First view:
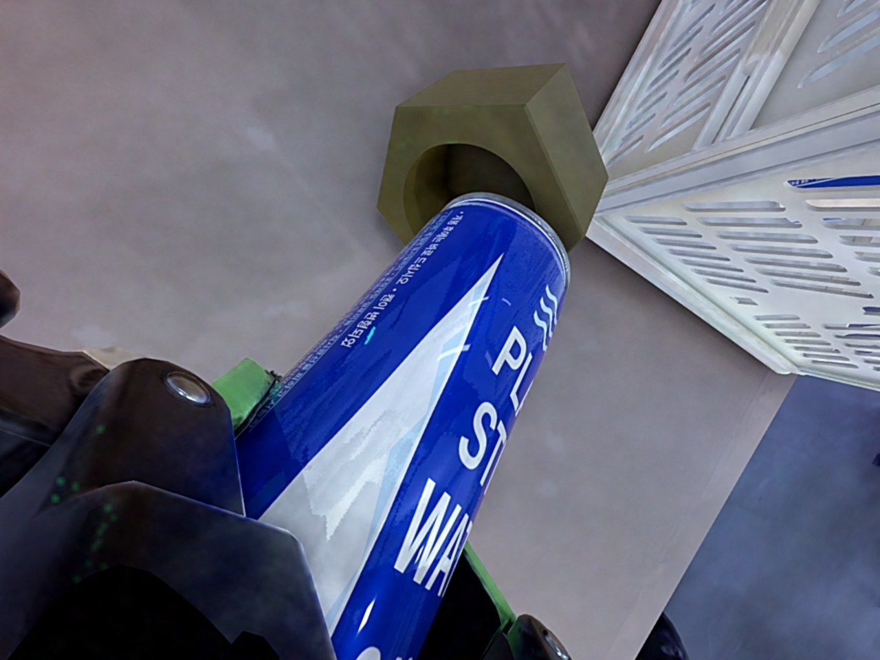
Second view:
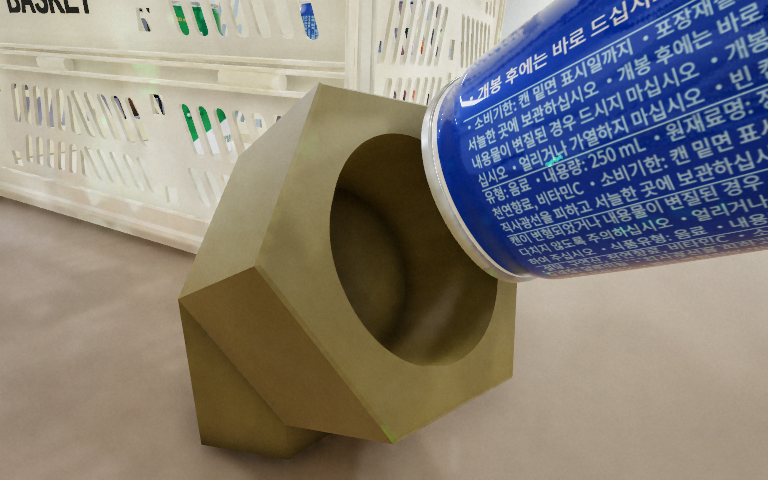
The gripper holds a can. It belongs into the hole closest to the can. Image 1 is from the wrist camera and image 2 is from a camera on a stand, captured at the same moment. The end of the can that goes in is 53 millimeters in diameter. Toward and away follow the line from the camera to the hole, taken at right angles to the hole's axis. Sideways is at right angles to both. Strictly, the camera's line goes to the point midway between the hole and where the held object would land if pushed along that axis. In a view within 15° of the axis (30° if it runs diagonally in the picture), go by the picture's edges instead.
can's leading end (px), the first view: (495, 263)
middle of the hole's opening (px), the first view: (465, 220)
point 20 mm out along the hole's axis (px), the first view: (440, 250)
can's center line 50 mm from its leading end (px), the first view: (422, 373)
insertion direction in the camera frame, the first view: [0.46, -0.70, 0.54]
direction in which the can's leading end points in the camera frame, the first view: [0.48, -0.70, 0.54]
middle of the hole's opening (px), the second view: (427, 244)
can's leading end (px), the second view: (497, 177)
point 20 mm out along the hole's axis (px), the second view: (500, 222)
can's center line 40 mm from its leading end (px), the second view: (699, 99)
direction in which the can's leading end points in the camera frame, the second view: [-0.64, 0.22, 0.73]
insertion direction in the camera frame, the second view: [-0.65, 0.23, 0.72]
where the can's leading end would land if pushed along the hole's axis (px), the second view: (452, 195)
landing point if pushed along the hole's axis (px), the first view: (508, 241)
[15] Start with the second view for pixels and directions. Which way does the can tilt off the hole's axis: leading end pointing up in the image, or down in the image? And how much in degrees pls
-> up, 1 degree
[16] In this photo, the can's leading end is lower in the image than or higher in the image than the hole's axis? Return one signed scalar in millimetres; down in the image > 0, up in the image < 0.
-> -9
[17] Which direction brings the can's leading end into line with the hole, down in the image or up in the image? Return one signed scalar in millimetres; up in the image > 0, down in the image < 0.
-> -9
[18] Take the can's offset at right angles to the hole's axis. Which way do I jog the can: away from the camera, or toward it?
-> toward
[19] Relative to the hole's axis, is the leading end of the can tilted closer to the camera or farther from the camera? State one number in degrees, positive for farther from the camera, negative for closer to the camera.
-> 1
